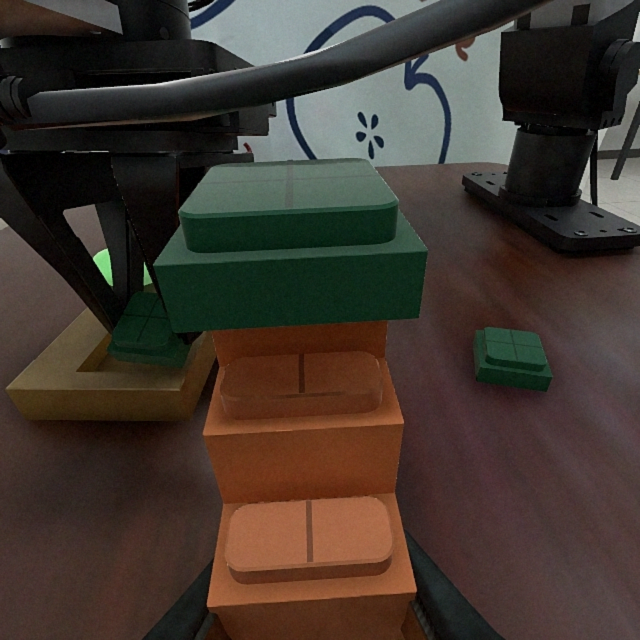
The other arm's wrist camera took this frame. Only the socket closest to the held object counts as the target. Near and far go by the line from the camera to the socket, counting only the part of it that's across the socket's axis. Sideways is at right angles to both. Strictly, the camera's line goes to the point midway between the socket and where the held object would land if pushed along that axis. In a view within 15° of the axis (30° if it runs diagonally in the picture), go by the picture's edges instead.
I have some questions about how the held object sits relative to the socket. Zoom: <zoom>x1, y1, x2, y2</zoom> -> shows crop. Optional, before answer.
<zoom>10, 190, 300, 480</zoom>
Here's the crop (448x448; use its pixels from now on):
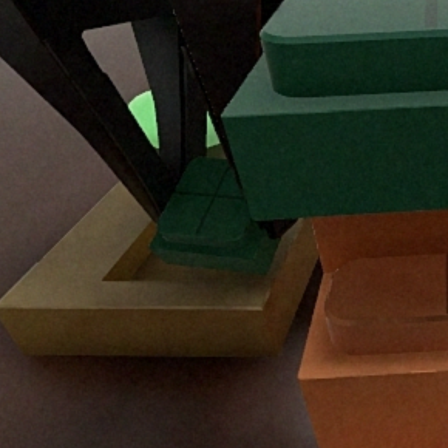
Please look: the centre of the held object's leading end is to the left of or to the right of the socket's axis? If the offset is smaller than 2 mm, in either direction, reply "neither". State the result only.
Right
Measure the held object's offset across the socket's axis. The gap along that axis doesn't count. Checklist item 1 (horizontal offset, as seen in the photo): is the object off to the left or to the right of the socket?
Right
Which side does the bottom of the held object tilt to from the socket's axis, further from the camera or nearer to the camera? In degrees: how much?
17.8° further
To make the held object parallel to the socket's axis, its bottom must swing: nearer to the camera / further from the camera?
Nearer
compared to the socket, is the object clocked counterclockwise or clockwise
clockwise
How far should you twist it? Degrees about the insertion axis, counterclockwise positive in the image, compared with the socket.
+8.4
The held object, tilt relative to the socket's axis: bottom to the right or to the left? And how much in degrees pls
14.3° right
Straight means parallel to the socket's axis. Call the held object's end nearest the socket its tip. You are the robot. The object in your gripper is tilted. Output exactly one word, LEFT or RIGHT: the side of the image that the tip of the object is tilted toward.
RIGHT
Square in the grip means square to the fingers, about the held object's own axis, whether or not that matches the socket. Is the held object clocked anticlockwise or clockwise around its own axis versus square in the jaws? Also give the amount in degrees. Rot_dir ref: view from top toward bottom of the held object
0.6° clockwise
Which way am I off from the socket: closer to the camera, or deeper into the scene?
Closer to the camera.
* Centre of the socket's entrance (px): (190, 242)
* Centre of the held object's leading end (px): (236, 222)
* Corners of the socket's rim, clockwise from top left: (161, 208), (266, 208), (224, 281), (100, 281)
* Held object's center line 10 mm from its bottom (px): (221, 203)
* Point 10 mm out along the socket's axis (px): (180, 216)
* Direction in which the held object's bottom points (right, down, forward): [0.09, 0.55, 0.83]
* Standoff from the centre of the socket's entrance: 1.08 cm
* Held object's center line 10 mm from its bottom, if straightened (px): (227, 194)
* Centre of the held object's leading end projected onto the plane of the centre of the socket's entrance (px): (245, 250)
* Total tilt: 22.7°
